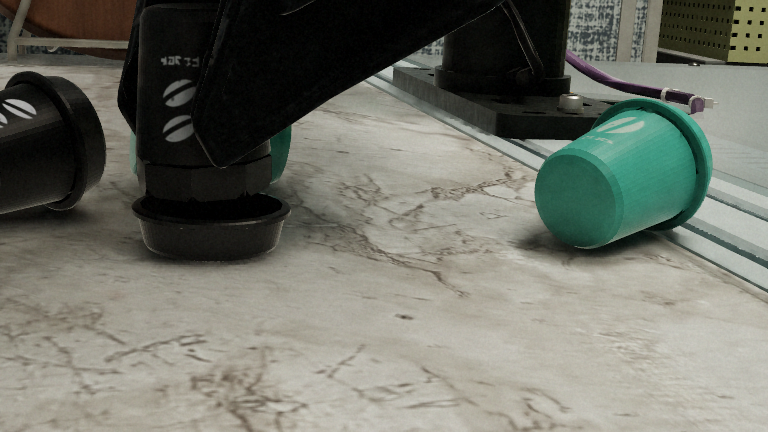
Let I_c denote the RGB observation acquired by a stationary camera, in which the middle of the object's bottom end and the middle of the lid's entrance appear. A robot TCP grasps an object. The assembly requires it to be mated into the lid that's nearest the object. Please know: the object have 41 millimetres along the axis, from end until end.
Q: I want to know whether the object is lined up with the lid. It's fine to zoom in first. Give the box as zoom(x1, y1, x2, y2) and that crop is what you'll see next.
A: zoom(40, 0, 350, 310)
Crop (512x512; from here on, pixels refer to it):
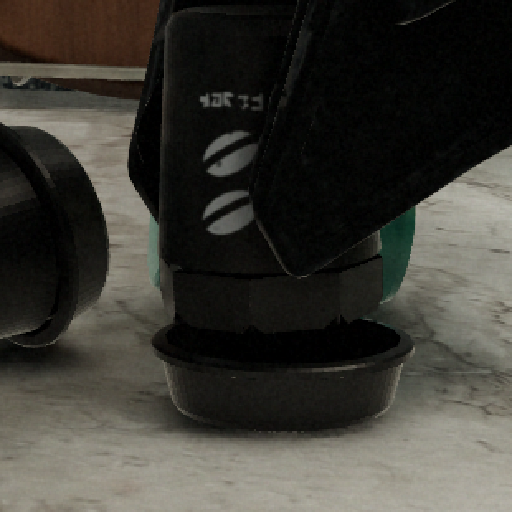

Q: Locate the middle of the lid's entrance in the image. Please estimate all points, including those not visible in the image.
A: [284, 336]

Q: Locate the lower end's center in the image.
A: [271, 306]

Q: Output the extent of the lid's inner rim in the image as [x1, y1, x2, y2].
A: [165, 311, 399, 364]

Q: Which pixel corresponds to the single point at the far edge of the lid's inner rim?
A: [284, 311]

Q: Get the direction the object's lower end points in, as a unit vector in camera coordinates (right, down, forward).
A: [-0.01, 0.96, 0.27]

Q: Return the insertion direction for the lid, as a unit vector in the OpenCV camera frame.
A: [-0.05, 0.97, 0.23]

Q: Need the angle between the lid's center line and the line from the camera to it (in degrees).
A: 77

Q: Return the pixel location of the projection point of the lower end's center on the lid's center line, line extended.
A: [284, 309]

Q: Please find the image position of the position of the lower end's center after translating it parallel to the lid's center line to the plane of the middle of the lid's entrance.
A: [271, 332]

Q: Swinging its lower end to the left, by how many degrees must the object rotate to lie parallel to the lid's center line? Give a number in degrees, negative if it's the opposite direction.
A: 3

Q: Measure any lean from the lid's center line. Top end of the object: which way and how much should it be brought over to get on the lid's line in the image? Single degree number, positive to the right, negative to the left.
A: 3°

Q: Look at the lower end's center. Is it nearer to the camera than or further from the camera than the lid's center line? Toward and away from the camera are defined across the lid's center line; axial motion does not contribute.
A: further

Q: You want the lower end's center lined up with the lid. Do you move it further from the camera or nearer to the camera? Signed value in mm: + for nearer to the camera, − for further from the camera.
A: 2.2

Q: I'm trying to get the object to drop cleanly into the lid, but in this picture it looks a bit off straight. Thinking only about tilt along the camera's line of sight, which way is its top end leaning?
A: Toward the camera

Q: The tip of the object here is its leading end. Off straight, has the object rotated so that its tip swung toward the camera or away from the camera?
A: Away from the camera
